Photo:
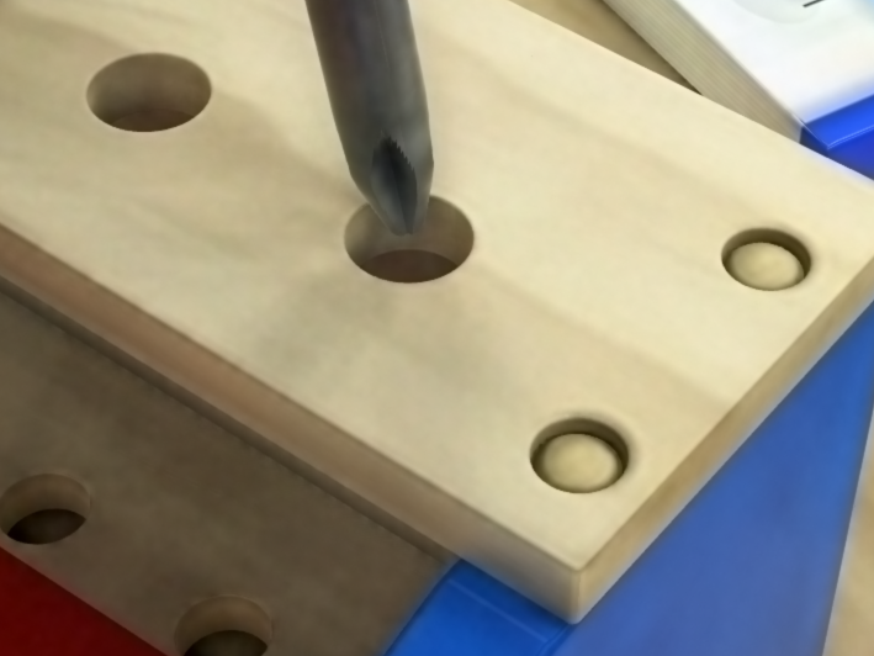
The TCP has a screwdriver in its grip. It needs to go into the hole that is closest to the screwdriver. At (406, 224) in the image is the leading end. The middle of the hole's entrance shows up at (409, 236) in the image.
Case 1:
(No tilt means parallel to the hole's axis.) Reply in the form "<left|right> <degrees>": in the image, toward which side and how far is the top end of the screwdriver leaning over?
left 8.2
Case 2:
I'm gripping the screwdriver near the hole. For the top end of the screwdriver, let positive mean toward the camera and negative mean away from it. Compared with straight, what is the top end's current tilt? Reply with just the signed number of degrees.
4.6
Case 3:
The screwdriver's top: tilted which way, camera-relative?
Toward the camera.
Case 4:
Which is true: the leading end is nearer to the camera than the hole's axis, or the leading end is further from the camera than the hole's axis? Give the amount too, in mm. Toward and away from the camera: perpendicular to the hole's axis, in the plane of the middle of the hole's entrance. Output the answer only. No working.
0.6 mm nearer
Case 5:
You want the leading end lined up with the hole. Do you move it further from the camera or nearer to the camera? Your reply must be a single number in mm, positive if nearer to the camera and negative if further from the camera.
-0.6
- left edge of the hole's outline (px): (344, 236)
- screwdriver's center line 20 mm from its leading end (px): (379, 101)
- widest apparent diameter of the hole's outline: 129 px
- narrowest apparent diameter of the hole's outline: 88 px
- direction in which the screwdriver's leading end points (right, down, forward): [0.06, 0.67, 0.74]
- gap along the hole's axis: 2.4 mm
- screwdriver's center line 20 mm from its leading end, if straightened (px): (406, 89)
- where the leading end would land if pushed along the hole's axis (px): (406, 239)
